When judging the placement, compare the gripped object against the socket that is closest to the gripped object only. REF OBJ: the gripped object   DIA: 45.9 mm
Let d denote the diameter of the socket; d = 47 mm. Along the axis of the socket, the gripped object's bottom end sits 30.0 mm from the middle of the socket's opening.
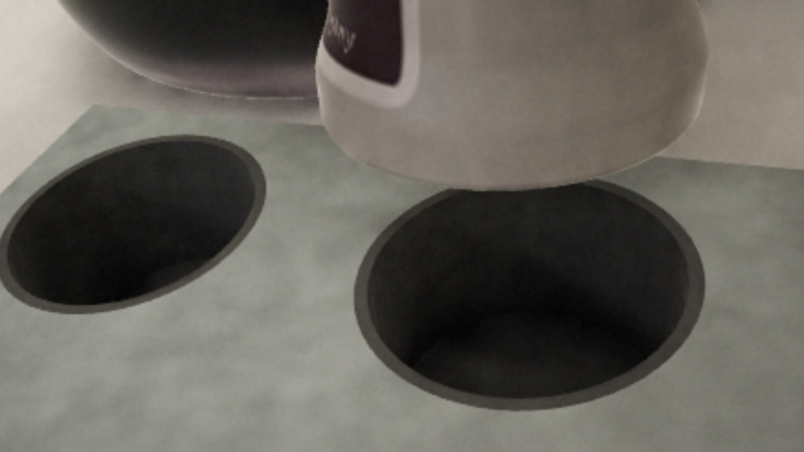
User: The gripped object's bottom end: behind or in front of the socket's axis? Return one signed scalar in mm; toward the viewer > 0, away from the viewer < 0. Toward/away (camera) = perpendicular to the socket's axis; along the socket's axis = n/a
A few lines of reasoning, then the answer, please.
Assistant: Leading end at (504, 100), socket at (521, 275)
Gap along the axis ≈ 30.0 mm
Pushed straight in, it lands at (513, 276)
Its miss has a component of 0.8 px toward the viewer
Scale that way ≈ 4.58 px/mm
Offset = 0.8 / 4.58 = 0.2 mm
Final answer: 0.2
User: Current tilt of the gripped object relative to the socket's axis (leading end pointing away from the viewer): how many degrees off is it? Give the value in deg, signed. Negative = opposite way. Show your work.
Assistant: Leading end at (504, 100)
10 mm back along its center line: (506, 19)
If it were straight, that would be at (500, 24)
The difference has a component of 4.8 px away from the viewer
At about 4.12 px/mm, that's 4.8 / 4.12 = 1.2 mm
Its top leans asin(1.2 / 10) = 7° that way, so its leading end points toward the viewer
Final answer: -7
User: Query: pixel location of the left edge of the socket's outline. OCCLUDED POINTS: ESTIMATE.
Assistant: (366, 284)
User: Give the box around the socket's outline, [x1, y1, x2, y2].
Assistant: [367, 179, 689, 398]
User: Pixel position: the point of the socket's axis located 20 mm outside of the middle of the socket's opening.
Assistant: (517, 164)
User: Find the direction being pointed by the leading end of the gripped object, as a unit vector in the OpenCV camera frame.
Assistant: [0.10, 0.77, 0.63]
